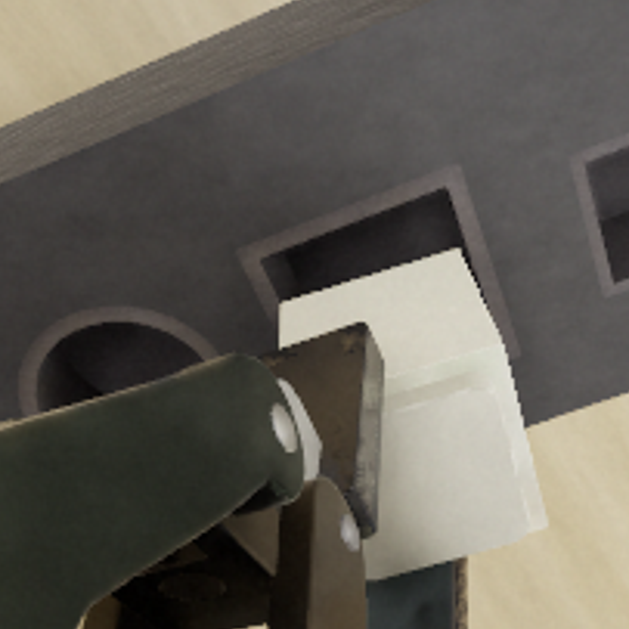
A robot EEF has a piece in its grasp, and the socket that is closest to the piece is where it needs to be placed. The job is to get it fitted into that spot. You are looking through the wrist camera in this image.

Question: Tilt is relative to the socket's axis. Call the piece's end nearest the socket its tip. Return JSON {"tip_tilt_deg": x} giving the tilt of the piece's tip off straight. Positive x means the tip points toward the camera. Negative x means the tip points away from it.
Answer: {"tip_tilt_deg": -5.8}
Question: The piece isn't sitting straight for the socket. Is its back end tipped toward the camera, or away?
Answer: Toward
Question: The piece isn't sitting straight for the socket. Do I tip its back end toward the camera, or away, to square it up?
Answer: Away
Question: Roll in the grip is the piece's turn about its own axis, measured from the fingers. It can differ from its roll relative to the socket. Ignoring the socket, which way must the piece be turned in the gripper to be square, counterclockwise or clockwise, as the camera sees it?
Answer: It must be turned counterclockwise in the gripper.
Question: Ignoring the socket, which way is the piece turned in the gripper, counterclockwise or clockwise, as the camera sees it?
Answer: It's turned clockwise in the gripper.
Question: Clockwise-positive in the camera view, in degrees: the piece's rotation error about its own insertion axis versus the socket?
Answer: 4.3°
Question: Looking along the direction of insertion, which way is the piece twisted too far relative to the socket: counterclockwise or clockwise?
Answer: clockwise
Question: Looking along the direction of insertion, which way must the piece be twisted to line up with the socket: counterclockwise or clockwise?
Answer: counterclockwise
